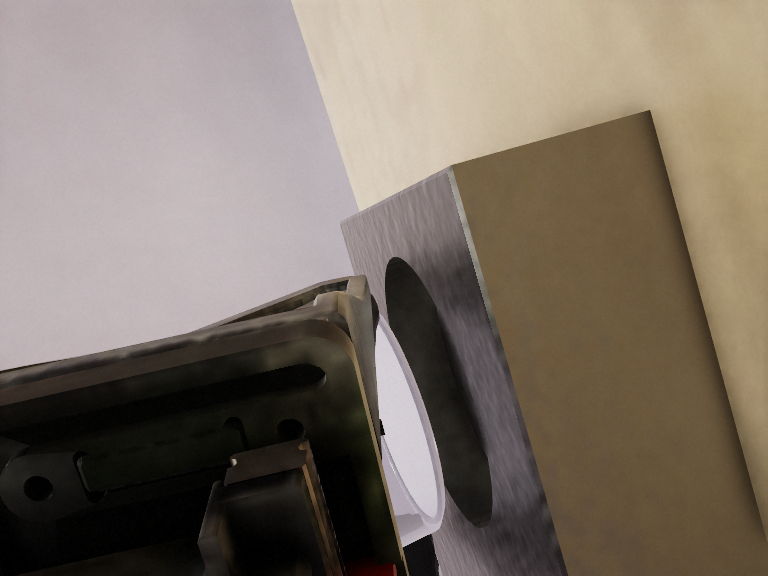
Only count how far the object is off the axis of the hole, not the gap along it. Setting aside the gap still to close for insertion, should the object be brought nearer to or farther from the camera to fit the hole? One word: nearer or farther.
nearer

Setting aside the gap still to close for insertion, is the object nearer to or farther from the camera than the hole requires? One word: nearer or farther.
farther

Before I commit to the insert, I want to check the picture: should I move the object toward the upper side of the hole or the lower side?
Move it toward the upper side in the picture.

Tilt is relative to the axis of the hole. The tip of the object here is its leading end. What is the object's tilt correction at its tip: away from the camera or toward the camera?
The tip needs 2° toward the camera.

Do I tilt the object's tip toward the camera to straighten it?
Yes.
